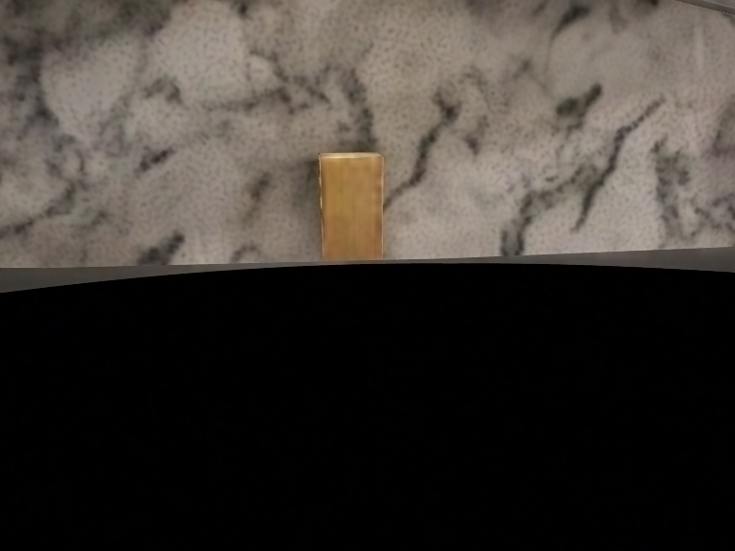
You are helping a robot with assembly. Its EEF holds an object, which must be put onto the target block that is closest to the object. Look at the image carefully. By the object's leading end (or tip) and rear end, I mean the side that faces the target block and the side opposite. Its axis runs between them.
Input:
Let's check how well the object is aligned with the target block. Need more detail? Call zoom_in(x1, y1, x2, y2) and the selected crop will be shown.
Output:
zoom_in(230, 60, 540, 370)
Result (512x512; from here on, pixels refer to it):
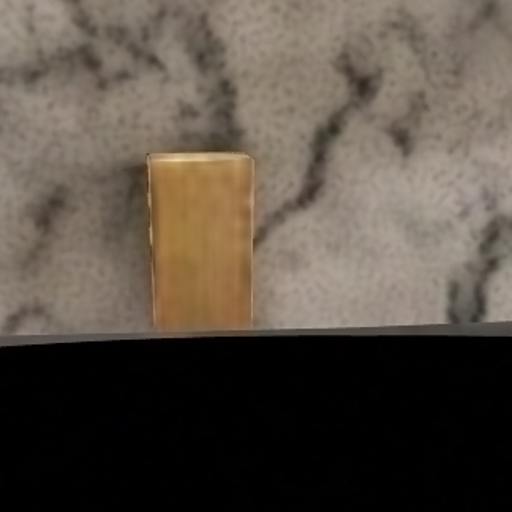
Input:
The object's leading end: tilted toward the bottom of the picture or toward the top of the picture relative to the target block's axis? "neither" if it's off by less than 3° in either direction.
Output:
Up
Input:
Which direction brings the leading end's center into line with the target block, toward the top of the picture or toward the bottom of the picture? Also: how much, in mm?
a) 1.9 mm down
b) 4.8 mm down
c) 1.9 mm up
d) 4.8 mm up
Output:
c
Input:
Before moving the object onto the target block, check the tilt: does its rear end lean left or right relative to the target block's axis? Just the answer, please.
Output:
Right
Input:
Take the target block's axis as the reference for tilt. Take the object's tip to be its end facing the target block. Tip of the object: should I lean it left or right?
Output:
Right.
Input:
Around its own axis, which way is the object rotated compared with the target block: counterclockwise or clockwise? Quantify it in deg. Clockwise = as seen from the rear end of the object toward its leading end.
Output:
Clockwise, 1°
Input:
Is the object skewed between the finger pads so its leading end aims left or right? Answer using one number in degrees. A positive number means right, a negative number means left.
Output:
-6
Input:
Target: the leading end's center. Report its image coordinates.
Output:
(198, 294)
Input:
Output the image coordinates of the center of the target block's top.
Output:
(195, 285)
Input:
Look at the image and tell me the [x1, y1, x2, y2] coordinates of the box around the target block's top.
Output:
[144, 149, 243, 415]
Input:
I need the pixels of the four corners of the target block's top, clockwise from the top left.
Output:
(144, 152), (234, 149), (243, 411), (157, 415)
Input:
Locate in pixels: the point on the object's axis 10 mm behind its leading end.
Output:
(202, 305)
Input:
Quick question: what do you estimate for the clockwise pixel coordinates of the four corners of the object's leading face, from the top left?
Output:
(147, 153), (244, 152), (242, 415), (157, 420)
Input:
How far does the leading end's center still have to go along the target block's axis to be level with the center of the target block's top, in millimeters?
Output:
Can't tell exactly when looking along the axis: about 0 to 22 mm. A look from the side would settle it.
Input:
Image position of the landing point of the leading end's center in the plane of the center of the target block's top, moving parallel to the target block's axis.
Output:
(197, 292)
